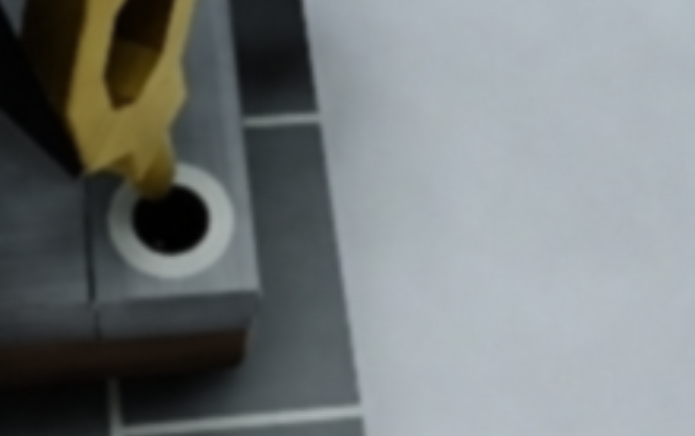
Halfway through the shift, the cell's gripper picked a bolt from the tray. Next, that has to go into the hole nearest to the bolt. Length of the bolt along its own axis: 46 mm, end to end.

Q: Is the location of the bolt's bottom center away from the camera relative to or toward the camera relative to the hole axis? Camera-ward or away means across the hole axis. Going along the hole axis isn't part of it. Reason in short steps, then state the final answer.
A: Bottom at (154, 187), hole at (170, 219)
Gap along the axis ≈ 1.6 mm
Pushed straight in, it lands at (154, 193)
Its miss has a component of 25.9 px away from the camera
Scale that way ≈ 7.59 px/mm
Offset = 25.9 / 7.59 = 3.4 mm
Final answer: away
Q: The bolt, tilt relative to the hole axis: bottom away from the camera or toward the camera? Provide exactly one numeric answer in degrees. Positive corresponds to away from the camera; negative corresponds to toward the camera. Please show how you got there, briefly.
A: Bottom at (154, 187)
30 mm back along its center line: (116, 41)
If it were straight, that would be at (153, 53)
The difference has a component of 12.6 px away from the camera
At about 9.03 px/mm, that's 12.6 / 9.03 = 1.4 mm
Its rear end leans asin(1.4 / 30) = 3° that way, so its bottom points toward the camera
Final answer: -3
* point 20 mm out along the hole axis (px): (172, 141)
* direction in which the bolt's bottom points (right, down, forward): [0.06, 0.36, 0.93]
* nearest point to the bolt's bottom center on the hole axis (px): (171, 213)
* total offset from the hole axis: 3.9 mm
